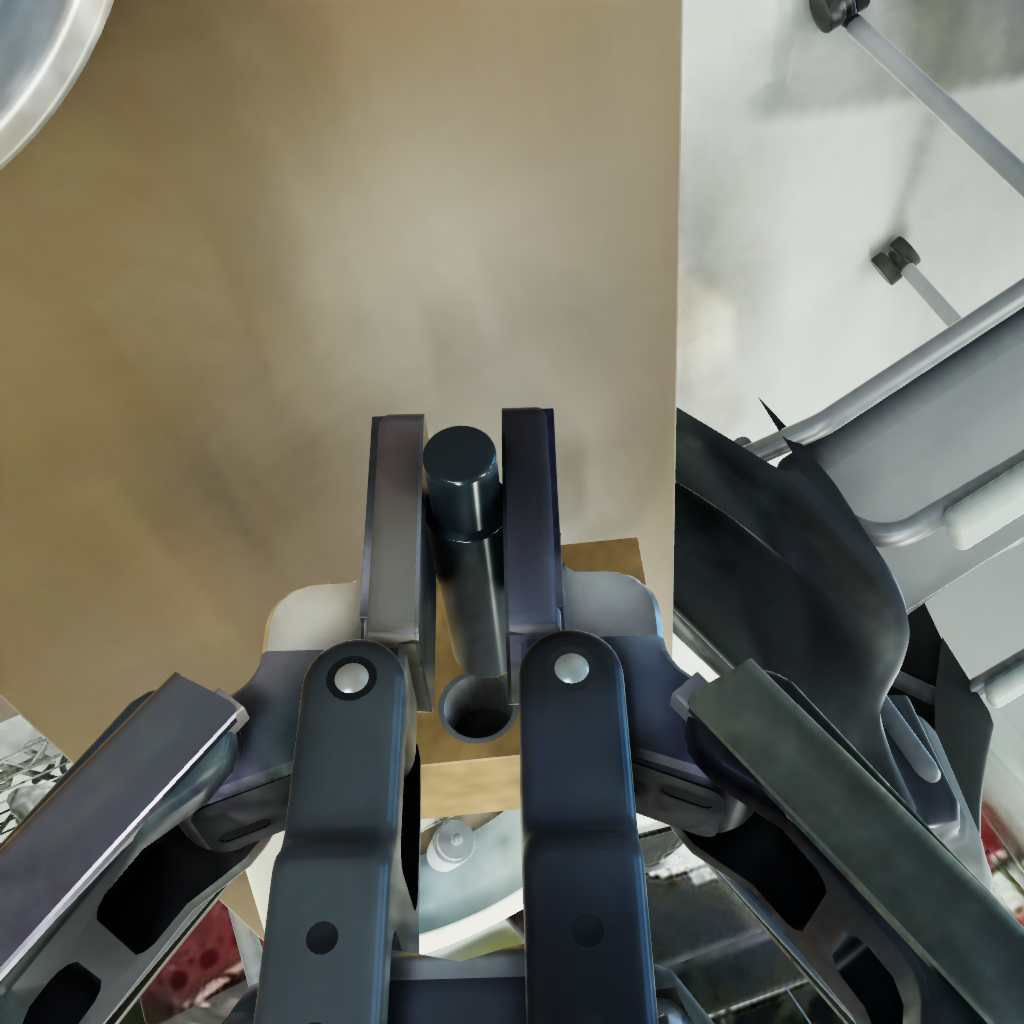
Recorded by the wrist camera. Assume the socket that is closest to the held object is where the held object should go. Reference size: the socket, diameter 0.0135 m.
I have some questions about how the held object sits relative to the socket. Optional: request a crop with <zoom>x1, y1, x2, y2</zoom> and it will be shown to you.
<zoom>250, 450, 730, 930</zoom>
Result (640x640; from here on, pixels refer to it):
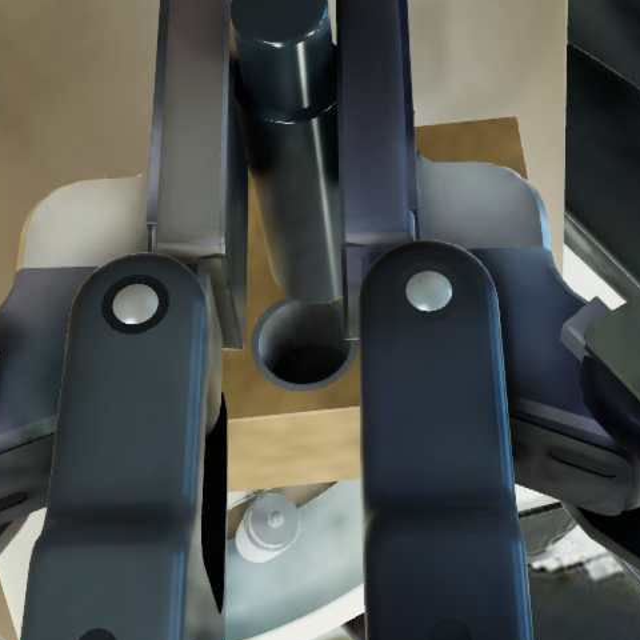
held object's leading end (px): (317, 261)
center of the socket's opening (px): (304, 341)
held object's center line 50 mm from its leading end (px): (282, 30)
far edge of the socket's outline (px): (298, 300)
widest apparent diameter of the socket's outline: 93 px
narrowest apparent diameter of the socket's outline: 83 px
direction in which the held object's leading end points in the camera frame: [0.05, 0.56, 0.83]
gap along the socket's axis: 30 mm
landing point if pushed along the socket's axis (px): (334, 369)
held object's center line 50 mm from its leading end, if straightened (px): (277, 7)

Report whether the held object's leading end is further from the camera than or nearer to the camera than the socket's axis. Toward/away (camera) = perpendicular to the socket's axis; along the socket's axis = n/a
nearer

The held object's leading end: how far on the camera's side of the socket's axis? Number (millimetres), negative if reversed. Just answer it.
+5

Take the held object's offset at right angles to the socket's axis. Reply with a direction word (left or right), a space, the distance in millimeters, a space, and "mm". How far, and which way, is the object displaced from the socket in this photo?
right 4 mm

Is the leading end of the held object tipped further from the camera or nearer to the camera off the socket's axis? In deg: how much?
further, 3°
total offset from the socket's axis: 6 mm
